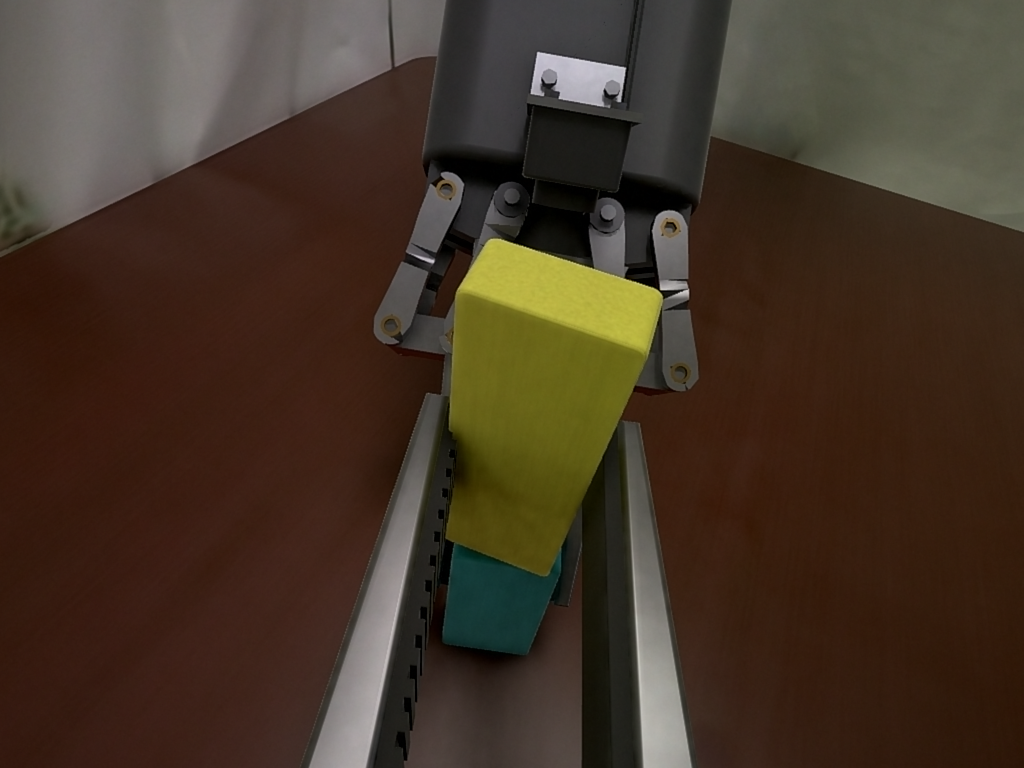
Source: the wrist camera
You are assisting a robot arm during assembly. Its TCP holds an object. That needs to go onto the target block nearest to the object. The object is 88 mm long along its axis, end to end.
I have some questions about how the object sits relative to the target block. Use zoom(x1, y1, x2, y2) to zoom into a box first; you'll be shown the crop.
zoom(230, 100, 810, 680)
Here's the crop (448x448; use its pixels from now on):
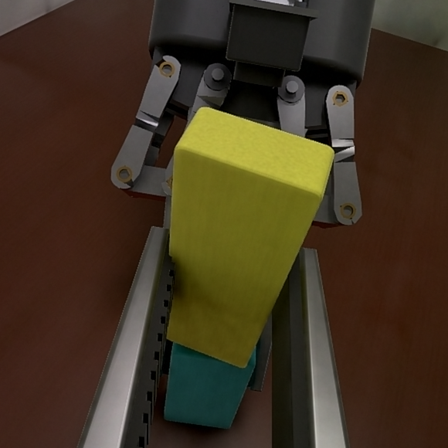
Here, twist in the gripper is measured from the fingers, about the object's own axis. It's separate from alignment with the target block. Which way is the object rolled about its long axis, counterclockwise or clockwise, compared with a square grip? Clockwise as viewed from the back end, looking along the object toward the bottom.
clockwise
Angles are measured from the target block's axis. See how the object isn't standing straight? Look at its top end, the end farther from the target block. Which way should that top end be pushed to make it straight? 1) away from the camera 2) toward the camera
1
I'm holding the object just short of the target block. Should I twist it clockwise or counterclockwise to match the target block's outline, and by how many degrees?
Counterclockwise, 14 degrees.
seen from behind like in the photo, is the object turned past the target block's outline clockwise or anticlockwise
clockwise
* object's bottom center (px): (210, 336)
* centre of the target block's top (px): (215, 339)
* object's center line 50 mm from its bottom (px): (230, 257)
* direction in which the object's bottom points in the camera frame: [-0.11, 0.60, 0.79]
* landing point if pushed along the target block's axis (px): (210, 339)
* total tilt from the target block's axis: 6°
